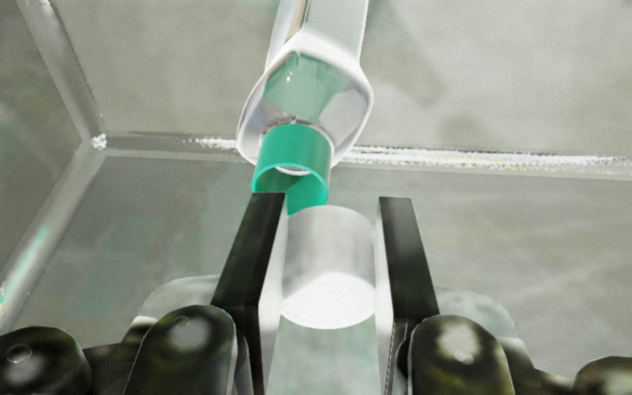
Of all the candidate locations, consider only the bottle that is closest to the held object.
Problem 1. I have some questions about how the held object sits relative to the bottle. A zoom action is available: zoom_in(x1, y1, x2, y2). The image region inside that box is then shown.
zoom_in(230, 80, 500, 350)
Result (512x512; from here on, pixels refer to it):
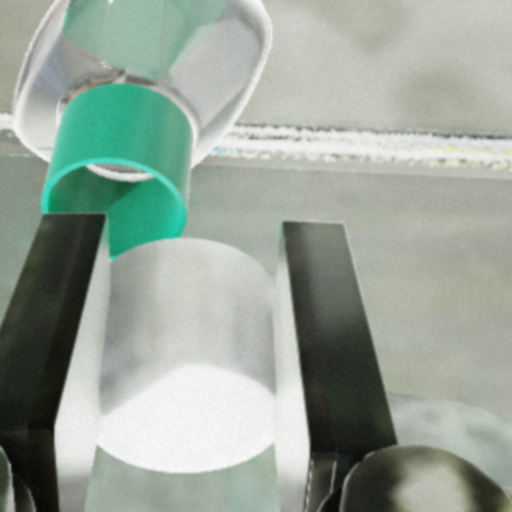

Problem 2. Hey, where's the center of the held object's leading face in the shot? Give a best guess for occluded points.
(183, 300)

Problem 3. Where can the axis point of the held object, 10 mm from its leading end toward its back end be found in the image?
(184, 365)

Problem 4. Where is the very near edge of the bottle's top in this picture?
(117, 158)

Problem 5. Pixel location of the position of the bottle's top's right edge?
(187, 221)

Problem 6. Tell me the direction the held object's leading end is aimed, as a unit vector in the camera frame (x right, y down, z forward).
[0.00, -0.71, 0.70]

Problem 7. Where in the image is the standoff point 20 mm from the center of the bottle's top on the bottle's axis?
(95, 330)

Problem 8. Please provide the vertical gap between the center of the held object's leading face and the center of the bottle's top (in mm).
13.6

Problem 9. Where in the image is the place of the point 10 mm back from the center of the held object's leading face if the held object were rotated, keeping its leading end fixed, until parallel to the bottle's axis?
(177, 366)

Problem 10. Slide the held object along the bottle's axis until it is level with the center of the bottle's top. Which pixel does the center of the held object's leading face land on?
(189, 222)

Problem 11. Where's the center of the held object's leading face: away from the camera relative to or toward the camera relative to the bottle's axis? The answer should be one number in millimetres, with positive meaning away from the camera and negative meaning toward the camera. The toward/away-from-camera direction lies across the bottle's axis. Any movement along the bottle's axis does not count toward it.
0.3

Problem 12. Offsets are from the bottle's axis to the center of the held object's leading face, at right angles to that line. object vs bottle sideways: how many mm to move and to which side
10.5 mm, left

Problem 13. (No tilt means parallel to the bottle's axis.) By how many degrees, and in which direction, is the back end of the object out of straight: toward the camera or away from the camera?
2.0°, toward the camera

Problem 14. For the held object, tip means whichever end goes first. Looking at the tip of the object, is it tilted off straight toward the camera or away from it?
Away

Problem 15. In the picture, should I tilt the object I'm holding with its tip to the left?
No

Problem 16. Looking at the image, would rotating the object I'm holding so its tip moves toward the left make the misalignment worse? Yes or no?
Yes
